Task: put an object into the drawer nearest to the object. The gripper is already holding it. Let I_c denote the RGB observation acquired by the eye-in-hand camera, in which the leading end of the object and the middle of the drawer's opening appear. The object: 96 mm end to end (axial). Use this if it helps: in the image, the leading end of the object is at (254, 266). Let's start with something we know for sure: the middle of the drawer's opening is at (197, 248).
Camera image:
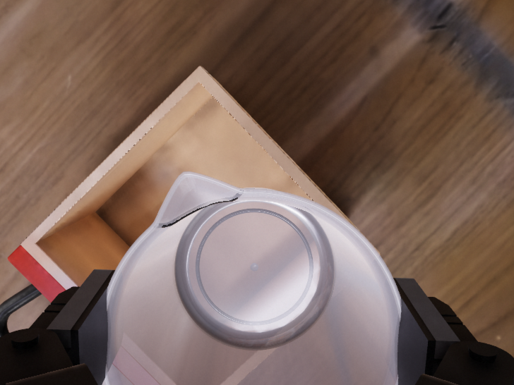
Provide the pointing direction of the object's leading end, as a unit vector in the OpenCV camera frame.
[0.03, -0.04, 1.00]

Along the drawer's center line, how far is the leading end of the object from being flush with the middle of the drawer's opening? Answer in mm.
Unclear from nearly end-on: about 0 to 21 mm. A look from the side would help.

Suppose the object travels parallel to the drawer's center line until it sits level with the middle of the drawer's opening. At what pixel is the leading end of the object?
(254, 261)

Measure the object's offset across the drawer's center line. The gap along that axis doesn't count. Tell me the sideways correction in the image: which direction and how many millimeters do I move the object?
Left, 24.8 mm

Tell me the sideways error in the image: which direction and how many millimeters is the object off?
Right, 24.8 mm

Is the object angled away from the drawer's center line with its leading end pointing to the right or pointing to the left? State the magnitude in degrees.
0°

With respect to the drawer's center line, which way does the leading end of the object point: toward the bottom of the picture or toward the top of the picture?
down

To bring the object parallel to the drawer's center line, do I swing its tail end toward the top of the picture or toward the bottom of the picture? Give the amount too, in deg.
down, 4°

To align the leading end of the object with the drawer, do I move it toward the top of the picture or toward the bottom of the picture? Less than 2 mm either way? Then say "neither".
up

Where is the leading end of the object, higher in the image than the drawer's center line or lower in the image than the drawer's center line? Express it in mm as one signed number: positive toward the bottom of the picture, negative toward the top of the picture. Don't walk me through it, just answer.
5.4
